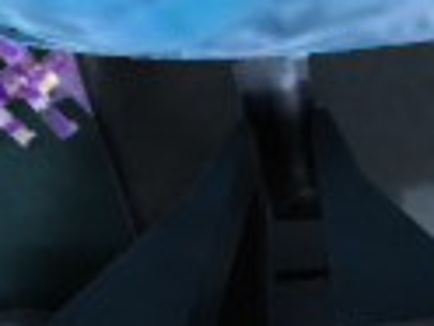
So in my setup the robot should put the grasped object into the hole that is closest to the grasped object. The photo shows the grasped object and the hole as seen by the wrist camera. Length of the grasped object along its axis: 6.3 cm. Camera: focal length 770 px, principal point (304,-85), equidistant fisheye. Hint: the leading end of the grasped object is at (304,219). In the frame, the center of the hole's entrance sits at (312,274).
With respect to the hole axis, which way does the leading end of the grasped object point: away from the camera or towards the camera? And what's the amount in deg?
away, 20 degrees
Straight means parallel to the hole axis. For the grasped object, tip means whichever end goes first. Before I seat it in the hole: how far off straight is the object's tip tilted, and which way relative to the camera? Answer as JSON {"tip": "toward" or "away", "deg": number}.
{"tip": "away", "deg": 20}
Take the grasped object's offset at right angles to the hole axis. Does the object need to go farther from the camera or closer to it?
Closer to the camera, by 10 mm.
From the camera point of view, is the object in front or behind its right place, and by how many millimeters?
Behind, 10 mm
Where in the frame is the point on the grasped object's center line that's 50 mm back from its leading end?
(277,82)
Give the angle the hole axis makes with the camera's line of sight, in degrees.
47 degrees
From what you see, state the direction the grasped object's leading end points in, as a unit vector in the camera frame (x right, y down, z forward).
[0.10, 0.80, 0.59]
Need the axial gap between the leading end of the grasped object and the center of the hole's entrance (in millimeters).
9 mm
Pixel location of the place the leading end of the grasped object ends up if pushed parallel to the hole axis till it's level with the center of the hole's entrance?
(308,246)
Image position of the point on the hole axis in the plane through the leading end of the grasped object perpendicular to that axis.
(307,247)
